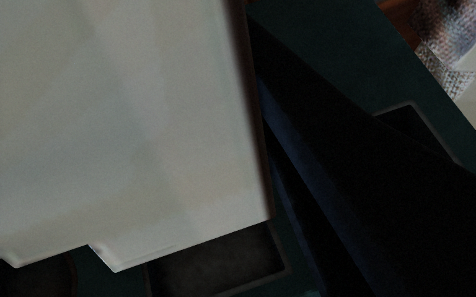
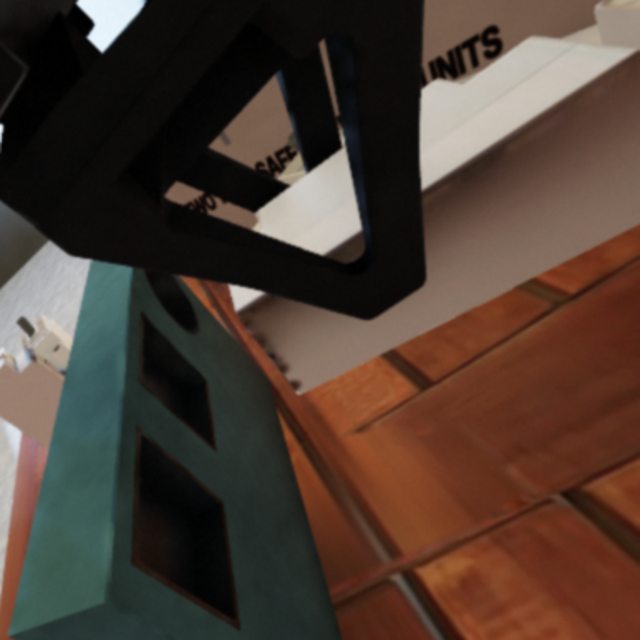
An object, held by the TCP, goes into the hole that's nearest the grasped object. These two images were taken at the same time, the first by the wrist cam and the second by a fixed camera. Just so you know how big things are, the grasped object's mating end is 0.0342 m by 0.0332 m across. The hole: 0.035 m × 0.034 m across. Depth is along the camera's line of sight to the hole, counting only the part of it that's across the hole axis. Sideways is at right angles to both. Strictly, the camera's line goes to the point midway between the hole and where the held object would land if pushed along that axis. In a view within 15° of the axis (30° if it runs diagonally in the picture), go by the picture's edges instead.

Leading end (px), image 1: (178, 178)
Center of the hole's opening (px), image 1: (203, 231)
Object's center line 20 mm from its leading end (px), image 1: (152, 121)
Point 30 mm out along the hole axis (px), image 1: (176, 172)
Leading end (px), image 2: (257, 326)
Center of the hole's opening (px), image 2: (177, 380)
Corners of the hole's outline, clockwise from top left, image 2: (143, 316), (204, 378), (213, 448), (141, 381)
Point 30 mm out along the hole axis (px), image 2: (260, 330)
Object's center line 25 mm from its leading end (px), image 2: (341, 276)
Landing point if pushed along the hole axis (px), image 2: (174, 376)
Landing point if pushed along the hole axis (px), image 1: (205, 237)
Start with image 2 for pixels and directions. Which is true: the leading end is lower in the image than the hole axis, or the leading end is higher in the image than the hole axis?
Higher
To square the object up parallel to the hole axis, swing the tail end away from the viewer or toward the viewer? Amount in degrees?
0 degrees
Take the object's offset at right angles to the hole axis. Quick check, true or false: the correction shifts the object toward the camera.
False
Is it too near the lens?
Yes
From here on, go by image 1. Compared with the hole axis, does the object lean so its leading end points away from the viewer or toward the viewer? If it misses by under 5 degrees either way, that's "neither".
neither
